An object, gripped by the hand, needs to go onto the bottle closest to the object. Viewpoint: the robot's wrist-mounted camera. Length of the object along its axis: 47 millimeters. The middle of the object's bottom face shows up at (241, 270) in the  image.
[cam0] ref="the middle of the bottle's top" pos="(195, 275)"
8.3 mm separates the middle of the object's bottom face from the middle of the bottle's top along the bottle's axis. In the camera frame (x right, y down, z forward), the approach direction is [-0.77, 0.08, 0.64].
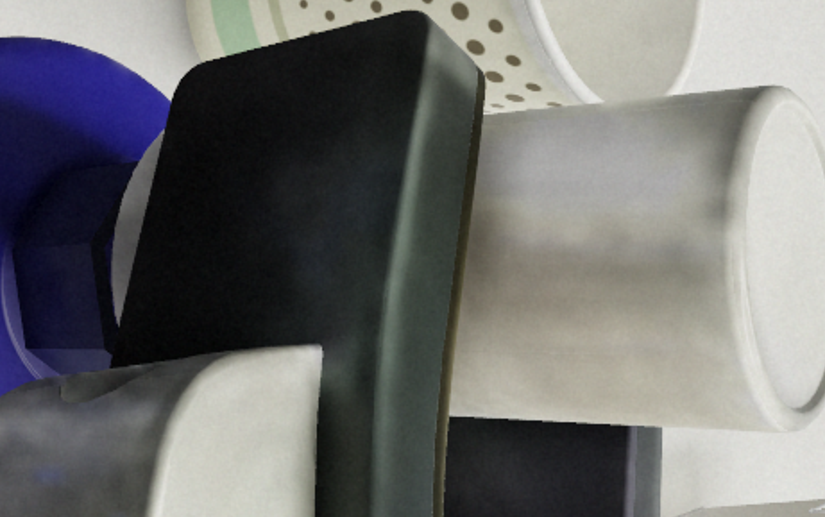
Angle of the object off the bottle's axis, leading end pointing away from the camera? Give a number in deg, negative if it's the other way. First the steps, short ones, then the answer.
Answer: If it were straight, the object would be seen about 43° from end-on
It's seen about 46° from end-on
Its back end leans 46 - 43 = 3° away from the camera, so its leading end points toward the camera
Final answer: -3
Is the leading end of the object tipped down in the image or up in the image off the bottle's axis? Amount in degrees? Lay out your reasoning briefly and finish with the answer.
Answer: Leading end at (241, 270)
30 mm back along its center line: (555, 262)
If it were straight, that would be at (539, 255)
The difference has a component of 7.6 px down in the image
At about 14.49 px/mm, that's 7.6 / 14.49 = 0.5 mm
Its back end leans asin(0.5 / 30) = 1° that way, so its leading end points up in the image
Final answer: up, 1°
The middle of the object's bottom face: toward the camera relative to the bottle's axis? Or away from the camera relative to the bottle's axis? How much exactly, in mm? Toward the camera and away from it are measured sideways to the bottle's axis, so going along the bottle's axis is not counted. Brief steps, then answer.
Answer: Leading end at (241, 270), bottle at (195, 275)
Gap along the axis ≈ 8.3 mm
Pushed straight on, it lands at (178, 274)
Its miss has a component of 17.7 px toward the camera
Scale that way ≈ 8.66 px/mm
Offset = 17.7 / 8.66 = 2.0 mm
Final answer: toward, 2.0 mm
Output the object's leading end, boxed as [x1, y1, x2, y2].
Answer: [107, 102, 347, 442]
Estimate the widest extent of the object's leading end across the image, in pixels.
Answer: 342 px
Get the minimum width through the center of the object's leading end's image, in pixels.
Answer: 238 px
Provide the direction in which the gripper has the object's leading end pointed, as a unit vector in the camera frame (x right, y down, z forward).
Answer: [-0.81, 0.06, 0.59]
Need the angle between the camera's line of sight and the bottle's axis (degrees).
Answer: 40°
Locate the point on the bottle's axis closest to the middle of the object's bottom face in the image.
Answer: (259, 272)
